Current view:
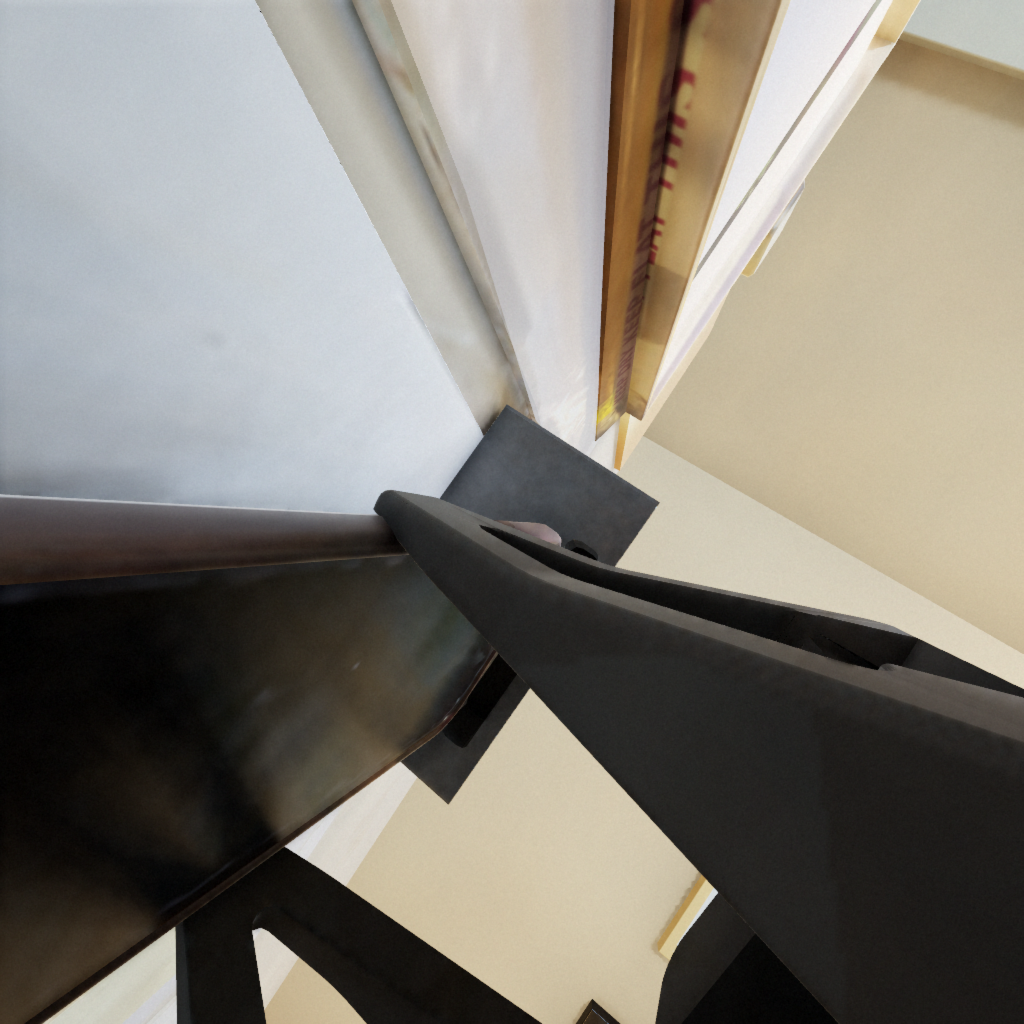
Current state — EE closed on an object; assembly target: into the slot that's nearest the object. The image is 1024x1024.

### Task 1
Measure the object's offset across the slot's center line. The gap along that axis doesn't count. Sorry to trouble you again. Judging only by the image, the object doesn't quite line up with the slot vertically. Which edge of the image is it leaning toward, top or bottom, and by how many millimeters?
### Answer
Top, 5.0 mm
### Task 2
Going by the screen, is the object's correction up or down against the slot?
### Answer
The correction is down on the screen.
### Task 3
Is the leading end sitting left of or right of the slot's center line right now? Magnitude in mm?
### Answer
left, 5.5 mm
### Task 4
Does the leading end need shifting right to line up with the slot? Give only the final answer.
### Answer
yes
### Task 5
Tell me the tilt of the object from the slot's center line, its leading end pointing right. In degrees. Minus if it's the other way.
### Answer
13.3
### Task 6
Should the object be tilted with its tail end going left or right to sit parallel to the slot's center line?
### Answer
right
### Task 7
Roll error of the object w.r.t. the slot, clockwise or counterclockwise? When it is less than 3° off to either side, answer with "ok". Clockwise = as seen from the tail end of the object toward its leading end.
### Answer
ok
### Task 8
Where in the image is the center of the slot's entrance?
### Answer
(518, 641)
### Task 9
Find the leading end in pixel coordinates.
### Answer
(498, 627)
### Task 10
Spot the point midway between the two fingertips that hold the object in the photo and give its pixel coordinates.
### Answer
(302, 688)
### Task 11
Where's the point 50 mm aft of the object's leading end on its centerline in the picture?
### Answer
(403, 669)
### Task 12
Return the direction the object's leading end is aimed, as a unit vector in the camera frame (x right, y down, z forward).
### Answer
[0.38, 0.04, 0.92]
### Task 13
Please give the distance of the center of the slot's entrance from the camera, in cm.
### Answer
16.2 cm
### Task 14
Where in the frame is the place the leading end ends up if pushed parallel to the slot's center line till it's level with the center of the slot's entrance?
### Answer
(501, 625)
